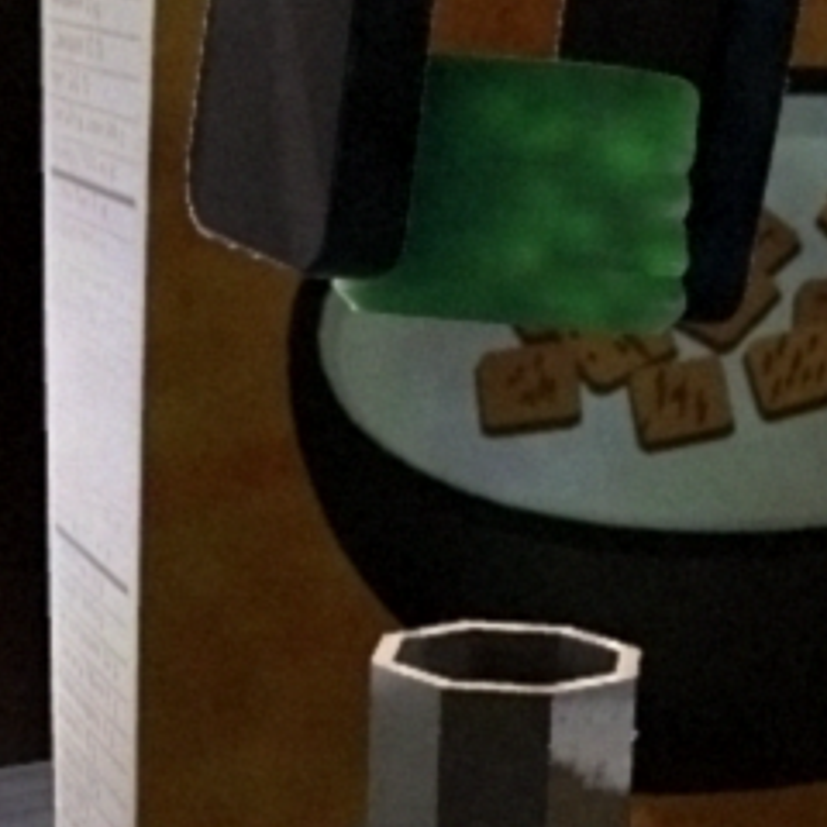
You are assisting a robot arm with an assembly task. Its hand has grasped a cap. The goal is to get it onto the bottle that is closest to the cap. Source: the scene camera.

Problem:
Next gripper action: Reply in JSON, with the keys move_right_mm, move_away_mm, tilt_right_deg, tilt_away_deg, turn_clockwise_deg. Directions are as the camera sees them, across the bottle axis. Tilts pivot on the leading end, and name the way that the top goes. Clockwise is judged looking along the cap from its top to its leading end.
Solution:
{"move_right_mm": 1.0, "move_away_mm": -8.8, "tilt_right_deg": -2, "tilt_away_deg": -7, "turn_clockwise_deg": 0}

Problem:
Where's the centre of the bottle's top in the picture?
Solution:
[507, 655]

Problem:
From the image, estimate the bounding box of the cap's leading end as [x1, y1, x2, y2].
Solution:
[334, 309, 677, 336]

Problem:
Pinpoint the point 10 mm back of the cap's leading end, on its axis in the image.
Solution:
[517, 183]

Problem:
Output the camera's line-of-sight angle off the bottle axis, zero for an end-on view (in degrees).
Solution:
75.6

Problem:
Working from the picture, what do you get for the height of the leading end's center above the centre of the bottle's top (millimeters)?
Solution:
23.0

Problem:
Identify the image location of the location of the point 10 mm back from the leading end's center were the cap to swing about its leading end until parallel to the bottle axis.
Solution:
[511, 183]
